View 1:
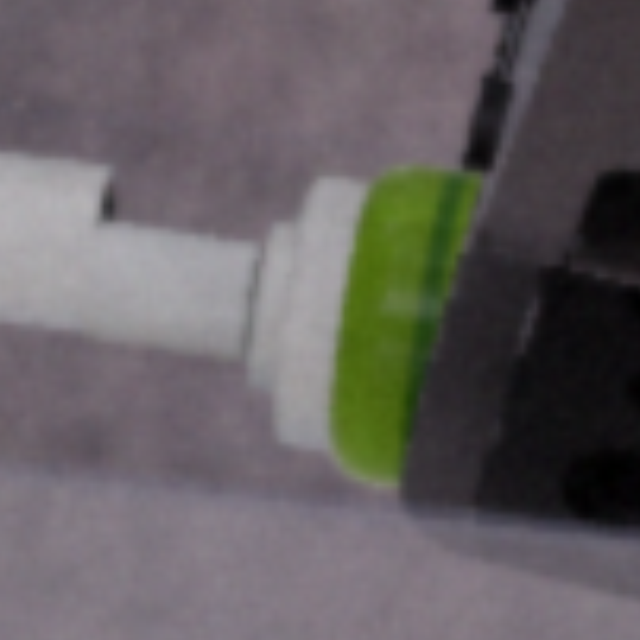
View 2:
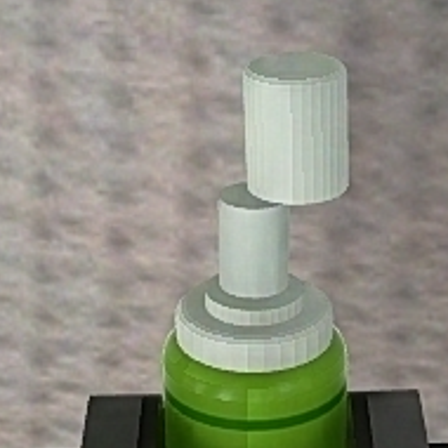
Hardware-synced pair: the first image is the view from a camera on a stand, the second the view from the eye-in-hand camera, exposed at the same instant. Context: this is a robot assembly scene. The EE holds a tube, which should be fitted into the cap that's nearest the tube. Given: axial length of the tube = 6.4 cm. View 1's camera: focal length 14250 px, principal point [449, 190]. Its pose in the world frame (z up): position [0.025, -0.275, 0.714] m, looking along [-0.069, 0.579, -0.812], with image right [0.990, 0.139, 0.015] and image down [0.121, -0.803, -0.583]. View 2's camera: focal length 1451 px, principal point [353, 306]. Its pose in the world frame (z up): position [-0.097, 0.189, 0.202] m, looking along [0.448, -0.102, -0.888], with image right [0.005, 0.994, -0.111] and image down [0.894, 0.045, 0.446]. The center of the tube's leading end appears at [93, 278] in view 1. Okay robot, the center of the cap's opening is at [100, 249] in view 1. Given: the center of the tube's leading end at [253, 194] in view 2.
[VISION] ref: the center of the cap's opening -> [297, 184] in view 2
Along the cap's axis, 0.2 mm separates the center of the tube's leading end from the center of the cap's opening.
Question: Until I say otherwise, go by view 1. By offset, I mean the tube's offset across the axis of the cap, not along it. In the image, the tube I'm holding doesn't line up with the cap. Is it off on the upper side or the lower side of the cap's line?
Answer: lower
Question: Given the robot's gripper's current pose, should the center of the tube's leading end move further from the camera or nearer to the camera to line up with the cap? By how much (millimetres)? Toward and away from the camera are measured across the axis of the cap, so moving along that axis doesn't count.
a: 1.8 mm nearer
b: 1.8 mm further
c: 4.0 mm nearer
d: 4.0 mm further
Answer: d
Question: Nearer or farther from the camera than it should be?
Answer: nearer
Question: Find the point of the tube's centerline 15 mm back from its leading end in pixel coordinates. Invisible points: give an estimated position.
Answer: [366, 319]
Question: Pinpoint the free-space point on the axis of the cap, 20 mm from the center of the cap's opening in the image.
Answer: [463, 293]
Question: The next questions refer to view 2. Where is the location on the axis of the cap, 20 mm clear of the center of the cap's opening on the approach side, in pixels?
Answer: [302, 375]
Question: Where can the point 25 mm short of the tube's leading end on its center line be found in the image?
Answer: [256, 430]
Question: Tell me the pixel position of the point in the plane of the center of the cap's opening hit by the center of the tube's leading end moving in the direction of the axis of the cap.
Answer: [253, 192]
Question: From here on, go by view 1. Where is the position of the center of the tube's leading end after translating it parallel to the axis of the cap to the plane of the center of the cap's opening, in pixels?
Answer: [90, 278]
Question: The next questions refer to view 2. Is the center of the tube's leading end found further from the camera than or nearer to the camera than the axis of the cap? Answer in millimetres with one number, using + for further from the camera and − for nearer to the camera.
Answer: -1.7
